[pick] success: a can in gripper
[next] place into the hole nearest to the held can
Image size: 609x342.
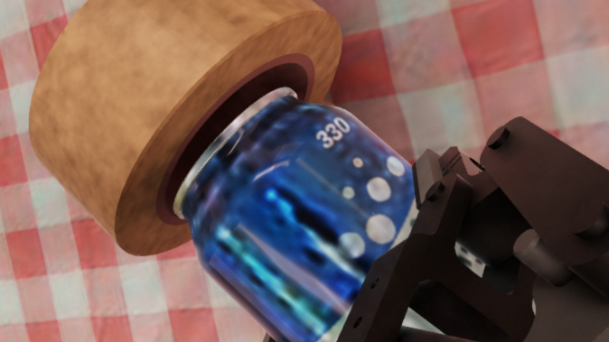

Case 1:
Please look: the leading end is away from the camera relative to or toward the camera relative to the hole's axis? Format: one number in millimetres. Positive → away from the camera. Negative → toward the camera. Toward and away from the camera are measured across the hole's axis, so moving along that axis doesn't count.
-17
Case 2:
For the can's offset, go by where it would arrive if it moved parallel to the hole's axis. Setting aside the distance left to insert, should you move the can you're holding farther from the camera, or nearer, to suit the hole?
Farther
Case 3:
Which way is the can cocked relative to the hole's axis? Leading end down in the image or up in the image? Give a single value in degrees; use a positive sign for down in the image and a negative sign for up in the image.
-0.4
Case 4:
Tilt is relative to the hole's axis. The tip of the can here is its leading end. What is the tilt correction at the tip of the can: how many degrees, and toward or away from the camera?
6.9° away from the camera
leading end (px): [234, 151]
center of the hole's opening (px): [241, 143]
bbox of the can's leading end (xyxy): [172, 86, 291, 213]
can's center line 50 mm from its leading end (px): [351, 259]
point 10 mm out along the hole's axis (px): [261, 161]
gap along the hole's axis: 7 mm
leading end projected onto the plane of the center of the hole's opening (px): [220, 139]
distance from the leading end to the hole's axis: 17 mm
